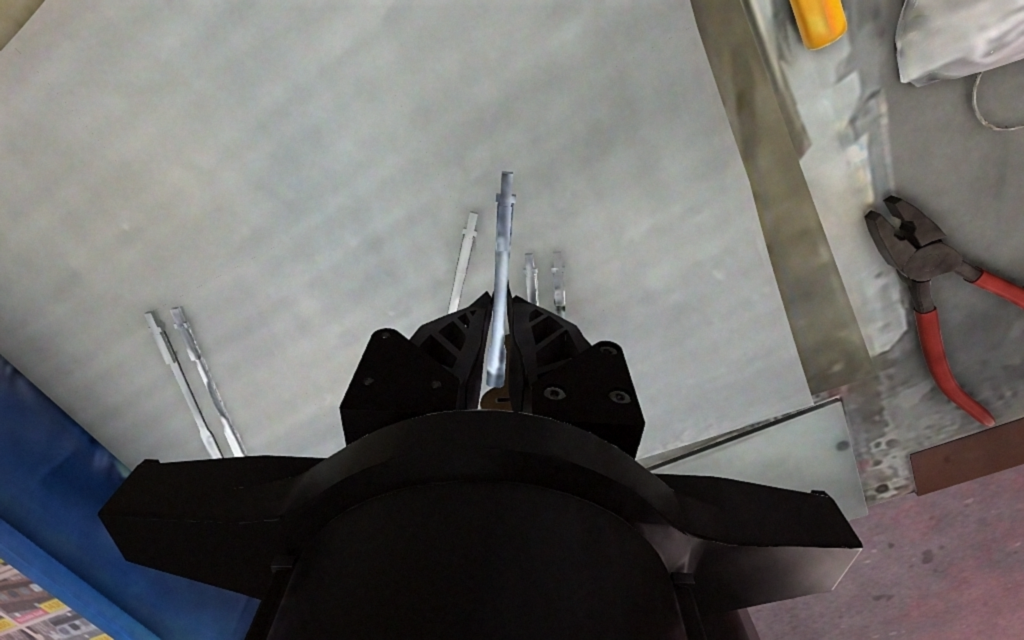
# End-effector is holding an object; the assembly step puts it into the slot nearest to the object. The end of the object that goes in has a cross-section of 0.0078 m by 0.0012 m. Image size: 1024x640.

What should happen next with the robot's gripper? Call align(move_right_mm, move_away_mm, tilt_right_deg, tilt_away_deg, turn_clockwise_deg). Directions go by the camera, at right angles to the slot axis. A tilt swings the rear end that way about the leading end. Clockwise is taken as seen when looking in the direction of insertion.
align(5.1, -5.6, -9, 6, 0)
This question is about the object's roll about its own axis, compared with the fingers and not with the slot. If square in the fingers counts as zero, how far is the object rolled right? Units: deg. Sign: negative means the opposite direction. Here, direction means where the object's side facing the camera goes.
0
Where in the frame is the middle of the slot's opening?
(508, 399)
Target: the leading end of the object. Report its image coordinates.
(495, 386)
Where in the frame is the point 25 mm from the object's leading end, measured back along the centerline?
(497, 339)
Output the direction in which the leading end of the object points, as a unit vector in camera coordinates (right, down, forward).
[-0.06, 0.85, 0.53]
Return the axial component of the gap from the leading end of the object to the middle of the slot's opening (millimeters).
3.6
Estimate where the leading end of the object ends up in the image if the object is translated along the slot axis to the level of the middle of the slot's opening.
(495, 393)
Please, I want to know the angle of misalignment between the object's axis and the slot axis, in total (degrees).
10
